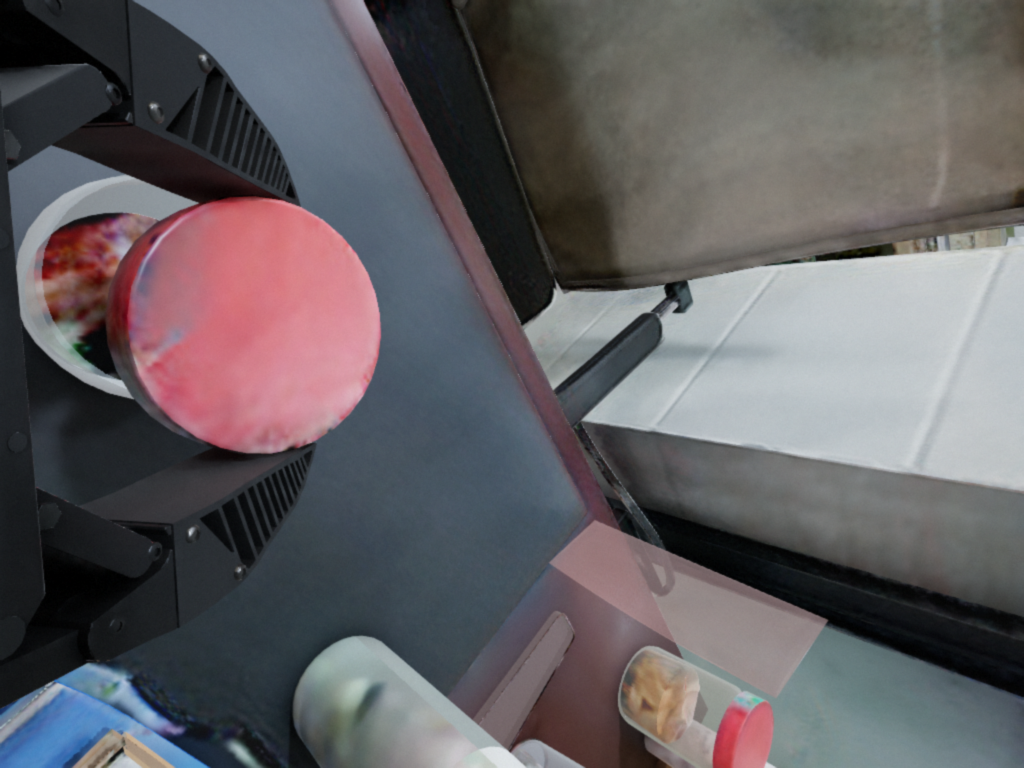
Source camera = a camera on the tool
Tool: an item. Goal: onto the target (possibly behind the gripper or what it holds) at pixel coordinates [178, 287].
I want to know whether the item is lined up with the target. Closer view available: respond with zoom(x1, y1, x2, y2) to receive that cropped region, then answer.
zoom(0, 0, 630, 630)
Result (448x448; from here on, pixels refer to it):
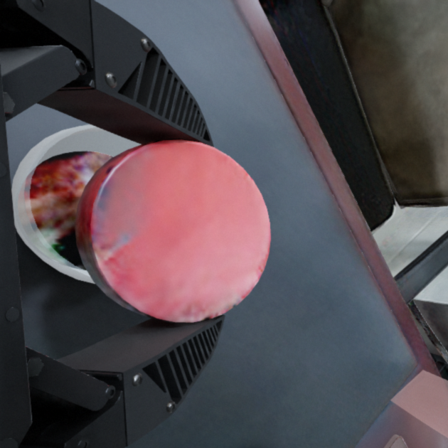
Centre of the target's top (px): [126, 204]

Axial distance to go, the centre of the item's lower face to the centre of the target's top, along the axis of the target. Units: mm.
Can't tell exactly from nearly end-on: about 0 to 14 mm. A side view would help.
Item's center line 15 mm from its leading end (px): [195, 233]

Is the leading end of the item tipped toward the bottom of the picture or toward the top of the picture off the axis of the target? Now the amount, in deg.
0 deg

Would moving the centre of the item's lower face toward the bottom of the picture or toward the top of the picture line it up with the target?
Up

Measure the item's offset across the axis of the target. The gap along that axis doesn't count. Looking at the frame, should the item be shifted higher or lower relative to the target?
Higher
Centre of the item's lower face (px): [178, 233]
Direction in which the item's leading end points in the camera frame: [-0.76, -0.07, 0.65]
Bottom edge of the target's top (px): [131, 282]
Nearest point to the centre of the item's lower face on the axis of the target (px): [132, 203]
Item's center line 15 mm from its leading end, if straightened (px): [190, 233]

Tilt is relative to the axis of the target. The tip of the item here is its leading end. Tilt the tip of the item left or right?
Right

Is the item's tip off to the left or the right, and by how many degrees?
The left, 8°
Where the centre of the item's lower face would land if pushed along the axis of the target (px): [171, 233]

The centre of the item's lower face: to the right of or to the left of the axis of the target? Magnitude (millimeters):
Right, 16.0 mm
